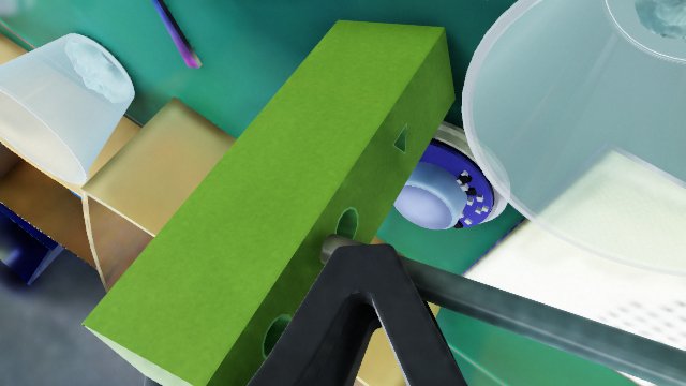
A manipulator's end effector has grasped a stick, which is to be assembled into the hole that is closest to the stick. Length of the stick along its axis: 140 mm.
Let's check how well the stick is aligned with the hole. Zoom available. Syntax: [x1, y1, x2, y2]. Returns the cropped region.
[230, 180, 380, 330]
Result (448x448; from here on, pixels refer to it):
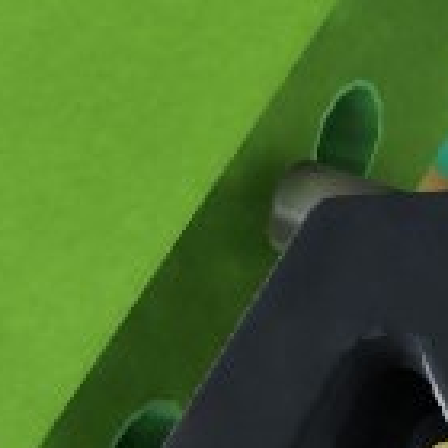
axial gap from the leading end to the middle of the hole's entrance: 1 mm
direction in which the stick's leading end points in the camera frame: [-0.87, -0.26, 0.42]
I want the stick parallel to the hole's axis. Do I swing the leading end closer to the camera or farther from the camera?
farther
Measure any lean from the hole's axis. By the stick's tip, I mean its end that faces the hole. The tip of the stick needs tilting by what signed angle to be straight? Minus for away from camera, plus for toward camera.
-5.7°
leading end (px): [286, 201]
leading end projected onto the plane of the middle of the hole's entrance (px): [276, 198]
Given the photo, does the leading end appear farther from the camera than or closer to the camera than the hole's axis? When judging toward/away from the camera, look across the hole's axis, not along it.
closer
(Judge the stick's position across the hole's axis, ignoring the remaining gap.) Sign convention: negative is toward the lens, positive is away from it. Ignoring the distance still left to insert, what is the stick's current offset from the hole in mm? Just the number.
-10
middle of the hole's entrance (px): [348, 142]
